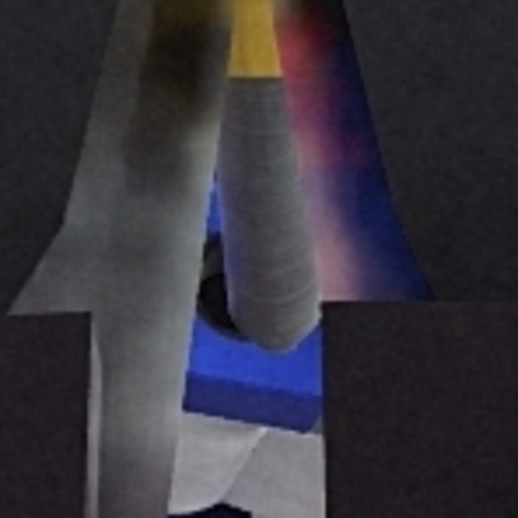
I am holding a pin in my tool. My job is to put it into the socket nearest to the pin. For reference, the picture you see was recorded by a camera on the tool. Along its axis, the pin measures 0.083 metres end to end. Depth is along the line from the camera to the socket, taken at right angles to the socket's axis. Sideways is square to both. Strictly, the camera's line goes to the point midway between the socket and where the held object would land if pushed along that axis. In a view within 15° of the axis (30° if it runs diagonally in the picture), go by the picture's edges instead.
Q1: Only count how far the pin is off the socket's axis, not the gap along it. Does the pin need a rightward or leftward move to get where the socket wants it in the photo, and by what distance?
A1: Leftward, 4 mm

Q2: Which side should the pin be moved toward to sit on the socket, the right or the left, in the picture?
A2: left

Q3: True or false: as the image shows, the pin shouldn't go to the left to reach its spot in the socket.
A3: False

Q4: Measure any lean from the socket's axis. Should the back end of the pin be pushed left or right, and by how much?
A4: Right, 12°

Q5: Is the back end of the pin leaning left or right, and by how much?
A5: Left, 12°

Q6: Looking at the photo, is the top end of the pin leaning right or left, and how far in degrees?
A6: Left, 12°

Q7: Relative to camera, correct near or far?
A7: Far

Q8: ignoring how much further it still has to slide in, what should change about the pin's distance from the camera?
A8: make it farther
